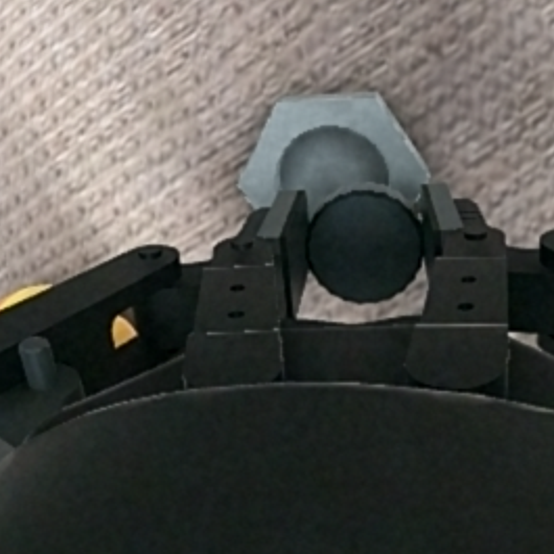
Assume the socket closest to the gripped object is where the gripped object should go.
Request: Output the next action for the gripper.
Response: Tilt the gripped object's rear end 7 degrees away from the viewer, pivoting on its leading end. Move the gripped object 13 mm to the left and 9 mm toward the viewer. Then push it straight in.
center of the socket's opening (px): [331, 182]
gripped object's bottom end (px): [366, 237]
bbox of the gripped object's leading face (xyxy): [309, 181, 423, 291]
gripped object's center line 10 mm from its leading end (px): [365, 245]
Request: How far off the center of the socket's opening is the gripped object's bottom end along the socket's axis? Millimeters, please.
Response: Can't tell exactly when looking along the axis: about 5 to 26 mm. A side view would settle it.
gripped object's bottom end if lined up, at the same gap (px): [326, 197]
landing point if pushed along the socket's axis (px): [368, 219]
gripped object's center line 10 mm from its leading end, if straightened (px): [364, 249]
